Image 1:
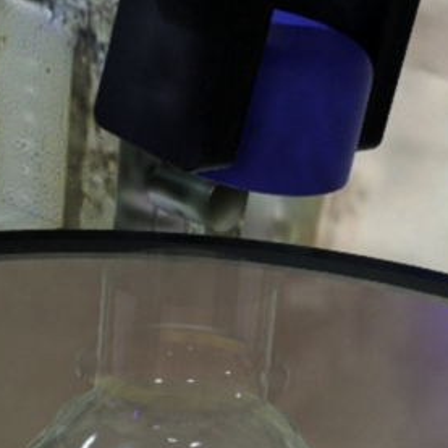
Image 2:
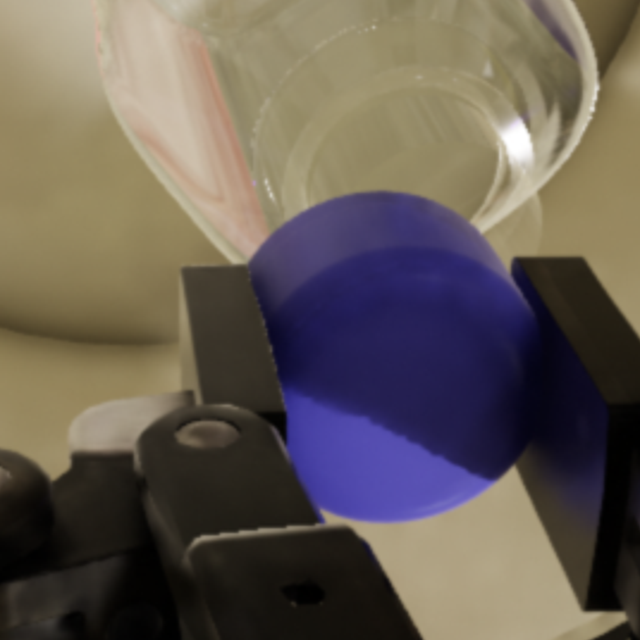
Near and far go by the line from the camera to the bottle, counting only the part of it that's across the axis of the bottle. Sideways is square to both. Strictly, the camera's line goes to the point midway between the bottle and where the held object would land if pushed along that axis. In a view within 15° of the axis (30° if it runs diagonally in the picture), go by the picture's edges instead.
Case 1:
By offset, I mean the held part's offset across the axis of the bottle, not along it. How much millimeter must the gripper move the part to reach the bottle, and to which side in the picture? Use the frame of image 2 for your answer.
10.9 mm to the right

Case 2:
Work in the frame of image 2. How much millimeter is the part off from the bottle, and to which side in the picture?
10.9 mm to the left

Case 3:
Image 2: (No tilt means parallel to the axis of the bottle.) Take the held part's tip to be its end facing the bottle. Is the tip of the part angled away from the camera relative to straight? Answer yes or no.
yes
